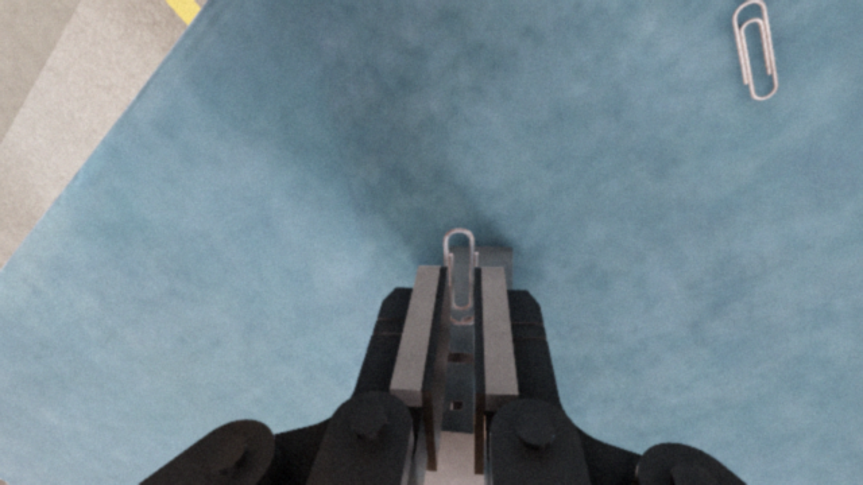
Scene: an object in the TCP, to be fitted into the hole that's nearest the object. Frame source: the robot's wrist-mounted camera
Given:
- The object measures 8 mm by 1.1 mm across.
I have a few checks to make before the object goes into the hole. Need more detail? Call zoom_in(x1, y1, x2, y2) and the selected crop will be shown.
zoom_in(330, 190, 550, 410)
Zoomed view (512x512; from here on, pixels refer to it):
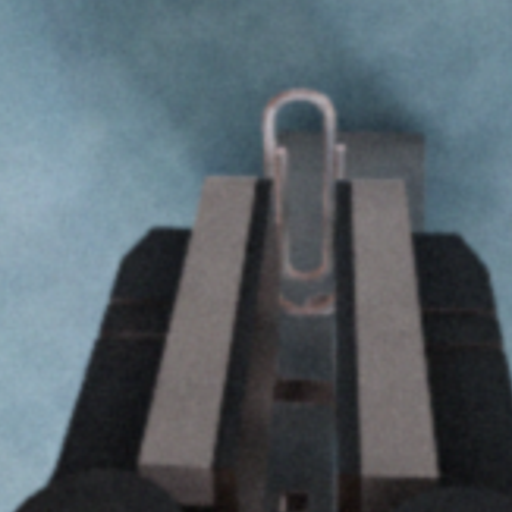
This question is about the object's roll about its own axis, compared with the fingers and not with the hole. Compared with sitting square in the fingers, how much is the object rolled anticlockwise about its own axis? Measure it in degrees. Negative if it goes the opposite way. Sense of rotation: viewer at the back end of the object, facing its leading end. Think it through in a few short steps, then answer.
Across its leading end, its midline runs from (278, 317) to (336, 314)
Square in the fingers, that would run from (278, 314) to (336, 316)
So it's rolled about 7° anticlockwise
So: 7
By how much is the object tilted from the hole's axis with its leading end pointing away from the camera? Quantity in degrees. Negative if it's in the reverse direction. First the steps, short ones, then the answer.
Leading end at (307, 315)
20 mm back along its center line: (304, 162)
If it were straight, that would be at (301, 158)
The difference has a component of 3.4 px nearer to the camera
At about 5.29 px/mm, that's 3.4 / 5.29 = 0.6 mm
Its back end leans asin(0.6 / 20) = 2° that way, so its leading end points further from the camera
So: 2
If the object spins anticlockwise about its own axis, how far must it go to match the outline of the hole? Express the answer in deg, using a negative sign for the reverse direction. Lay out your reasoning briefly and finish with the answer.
Across its leading end, its midline runs from (278, 317) to (336, 314)
Matched to the hole, that would run from (278, 313) to (336, 317)
So it's rolled about 10° anticlockwise
So: -10
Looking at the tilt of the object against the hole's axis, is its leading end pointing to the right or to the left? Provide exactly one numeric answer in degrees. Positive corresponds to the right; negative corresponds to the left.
-1
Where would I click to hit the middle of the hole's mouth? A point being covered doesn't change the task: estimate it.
(309, 391)
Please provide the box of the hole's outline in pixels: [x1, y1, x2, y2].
[263, 378, 356, 405]
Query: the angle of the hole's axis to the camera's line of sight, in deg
46 degrees
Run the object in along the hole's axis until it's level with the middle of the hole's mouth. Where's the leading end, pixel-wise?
(310, 387)
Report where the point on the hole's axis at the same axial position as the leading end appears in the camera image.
(306, 319)
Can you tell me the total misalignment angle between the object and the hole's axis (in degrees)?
2 degrees
